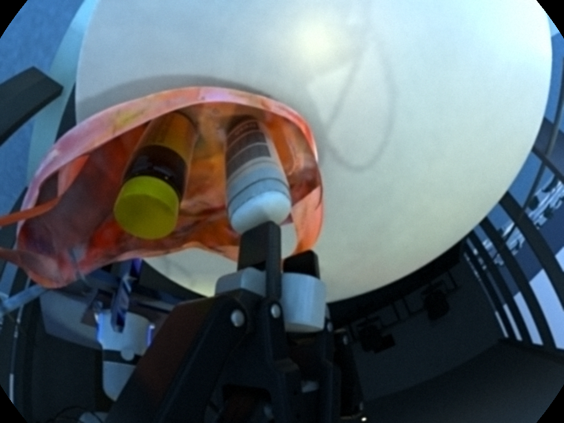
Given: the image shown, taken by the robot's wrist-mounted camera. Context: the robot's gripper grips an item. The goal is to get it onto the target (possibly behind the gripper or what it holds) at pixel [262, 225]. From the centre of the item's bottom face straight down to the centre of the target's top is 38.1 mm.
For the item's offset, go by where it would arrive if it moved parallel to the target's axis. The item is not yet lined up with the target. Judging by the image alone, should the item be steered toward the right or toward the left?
Toward the left

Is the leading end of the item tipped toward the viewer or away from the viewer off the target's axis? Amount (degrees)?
toward, 6 degrees

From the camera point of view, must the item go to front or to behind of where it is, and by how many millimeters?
To front, 1.9 mm

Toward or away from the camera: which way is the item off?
Away from the camera

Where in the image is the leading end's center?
(282,285)

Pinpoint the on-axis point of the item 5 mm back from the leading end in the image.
(280,295)

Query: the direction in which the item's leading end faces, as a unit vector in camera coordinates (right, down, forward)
[0.13, -0.80, 0.58]

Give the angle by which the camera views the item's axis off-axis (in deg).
73 degrees

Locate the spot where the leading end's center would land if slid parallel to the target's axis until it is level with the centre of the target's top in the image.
(268,226)

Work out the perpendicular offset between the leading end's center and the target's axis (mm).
4.0 mm
